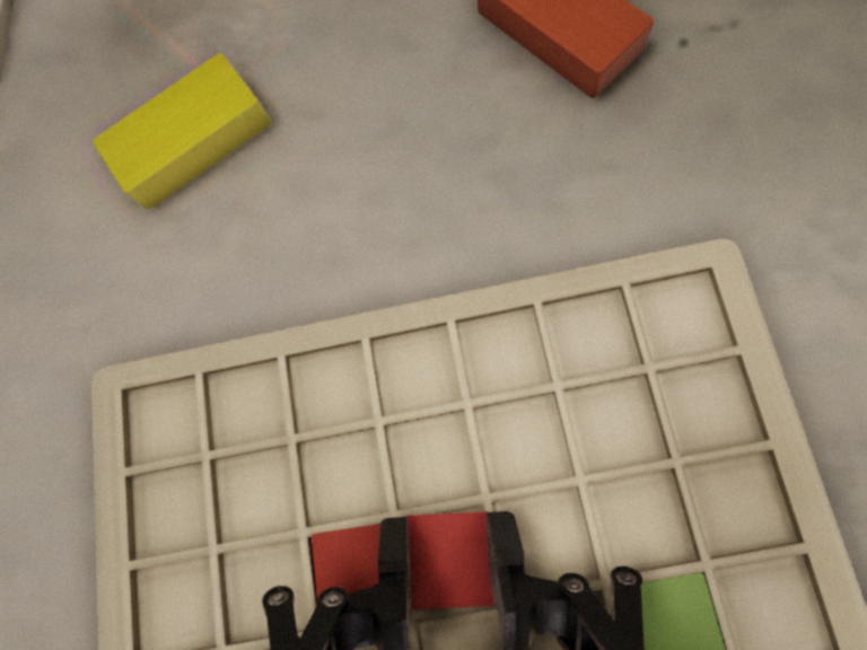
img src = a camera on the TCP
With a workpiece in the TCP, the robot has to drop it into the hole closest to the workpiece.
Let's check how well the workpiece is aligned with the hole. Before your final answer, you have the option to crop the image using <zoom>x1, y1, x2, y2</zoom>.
<zoom>370, 430, 590, 650</zoom>
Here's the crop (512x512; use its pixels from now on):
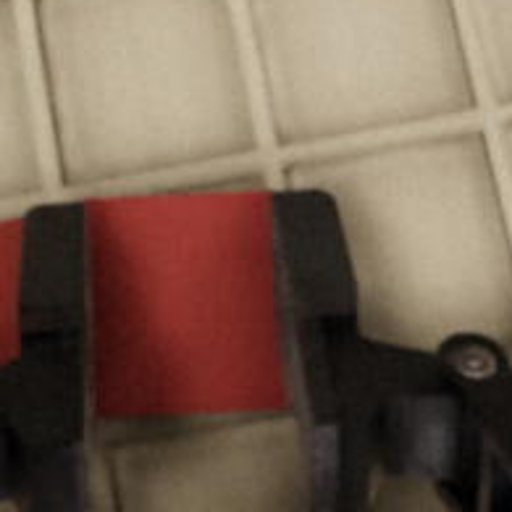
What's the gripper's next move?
Swing the workpiece's rear end 7° to the left, pivoting on its leading end. Turn it 8° anticlockwise, as seen from its rear end. Then push it straight in.
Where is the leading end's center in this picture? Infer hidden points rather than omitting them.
(182, 298)
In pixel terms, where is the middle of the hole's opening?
(183, 296)
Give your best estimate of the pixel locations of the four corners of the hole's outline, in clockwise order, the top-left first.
(65, 209), (263, 171), (307, 388), (100, 426)
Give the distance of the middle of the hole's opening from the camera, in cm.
18.8 cm
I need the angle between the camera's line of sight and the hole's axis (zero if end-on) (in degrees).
9°
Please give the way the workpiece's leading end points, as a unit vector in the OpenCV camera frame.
[-0.01, 0.26, 0.97]
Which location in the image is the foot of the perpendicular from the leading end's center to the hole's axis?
(181, 299)
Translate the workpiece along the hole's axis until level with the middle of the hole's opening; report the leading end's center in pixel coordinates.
(183, 296)
